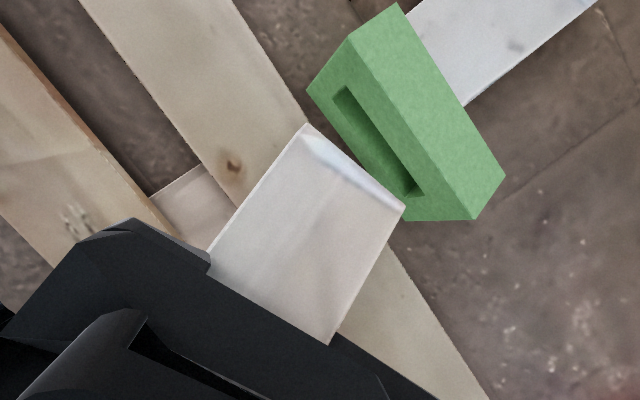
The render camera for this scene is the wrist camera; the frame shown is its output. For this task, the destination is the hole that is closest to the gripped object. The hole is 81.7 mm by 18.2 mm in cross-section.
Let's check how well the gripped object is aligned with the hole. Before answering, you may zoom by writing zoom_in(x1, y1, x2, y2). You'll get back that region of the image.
zoom_in(120, 50, 460, 390)
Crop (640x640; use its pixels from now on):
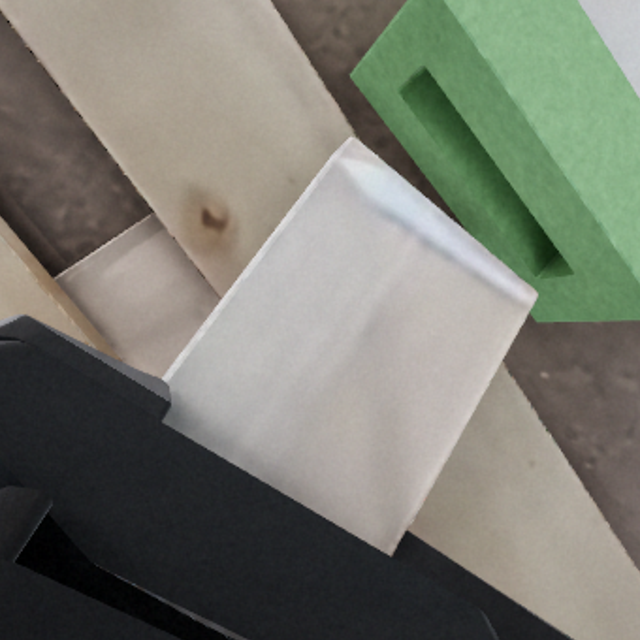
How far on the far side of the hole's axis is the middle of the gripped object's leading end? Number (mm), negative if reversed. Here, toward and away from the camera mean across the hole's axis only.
+2.2
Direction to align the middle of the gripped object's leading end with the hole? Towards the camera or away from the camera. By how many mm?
2.2 mm towards
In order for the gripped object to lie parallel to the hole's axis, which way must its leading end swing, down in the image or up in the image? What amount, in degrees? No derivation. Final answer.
12° down
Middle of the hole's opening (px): (485, 182)
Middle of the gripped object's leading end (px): (443, 222)
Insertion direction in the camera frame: [0.67, -0.65, 0.35]
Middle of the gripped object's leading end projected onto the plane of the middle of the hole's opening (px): (482, 184)
